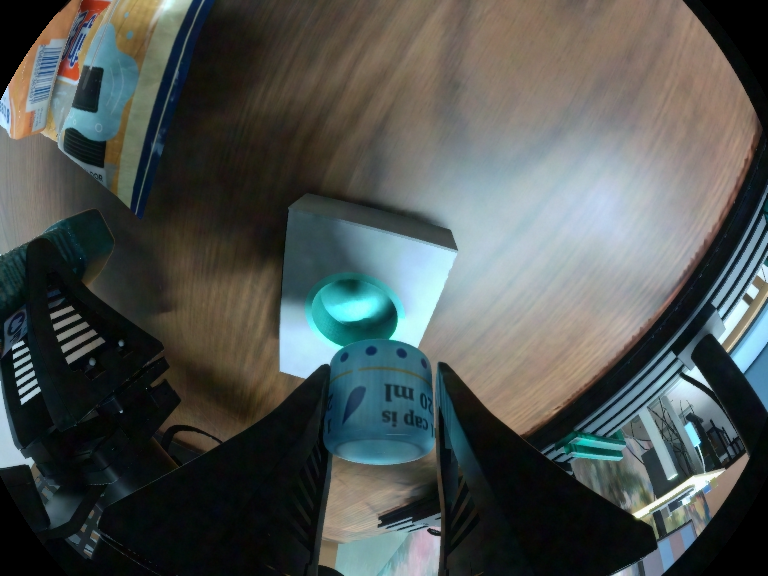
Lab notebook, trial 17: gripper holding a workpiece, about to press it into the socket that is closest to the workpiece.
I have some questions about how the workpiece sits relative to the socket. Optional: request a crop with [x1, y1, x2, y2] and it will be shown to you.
[220, 170, 540, 490]
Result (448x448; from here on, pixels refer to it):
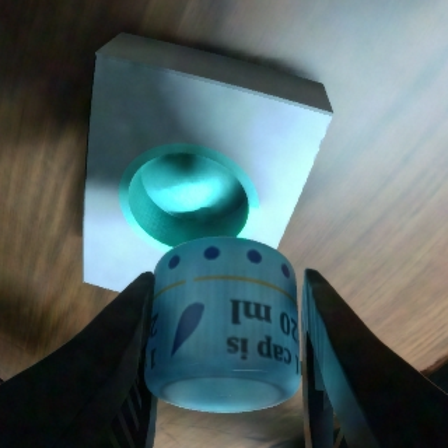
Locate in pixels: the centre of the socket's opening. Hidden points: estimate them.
(187, 206)
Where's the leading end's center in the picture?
(224, 277)
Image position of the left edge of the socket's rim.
(128, 194)
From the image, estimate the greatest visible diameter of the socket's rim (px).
122
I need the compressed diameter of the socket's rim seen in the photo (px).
95
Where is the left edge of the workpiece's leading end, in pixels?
(154, 269)
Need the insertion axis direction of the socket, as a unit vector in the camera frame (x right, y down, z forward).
[0.08, -0.52, 0.85]
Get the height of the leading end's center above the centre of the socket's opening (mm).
29
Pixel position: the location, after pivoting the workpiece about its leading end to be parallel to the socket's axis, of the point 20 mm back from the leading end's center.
(216, 345)
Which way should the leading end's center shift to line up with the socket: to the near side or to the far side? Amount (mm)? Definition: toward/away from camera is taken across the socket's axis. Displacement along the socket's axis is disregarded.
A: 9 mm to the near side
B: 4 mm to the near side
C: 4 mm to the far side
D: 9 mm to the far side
C
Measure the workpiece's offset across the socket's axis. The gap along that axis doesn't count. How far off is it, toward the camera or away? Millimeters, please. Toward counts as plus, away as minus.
+4 mm
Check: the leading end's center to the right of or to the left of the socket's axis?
Right
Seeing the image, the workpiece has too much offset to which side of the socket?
The right
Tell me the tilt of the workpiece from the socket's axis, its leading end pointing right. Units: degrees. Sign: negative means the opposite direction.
-5
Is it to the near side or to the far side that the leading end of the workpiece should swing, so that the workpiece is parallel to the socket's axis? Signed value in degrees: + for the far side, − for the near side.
+8
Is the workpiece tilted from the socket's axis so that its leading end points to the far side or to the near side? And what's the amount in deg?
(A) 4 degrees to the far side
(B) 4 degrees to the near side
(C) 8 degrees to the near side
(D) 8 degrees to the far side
C
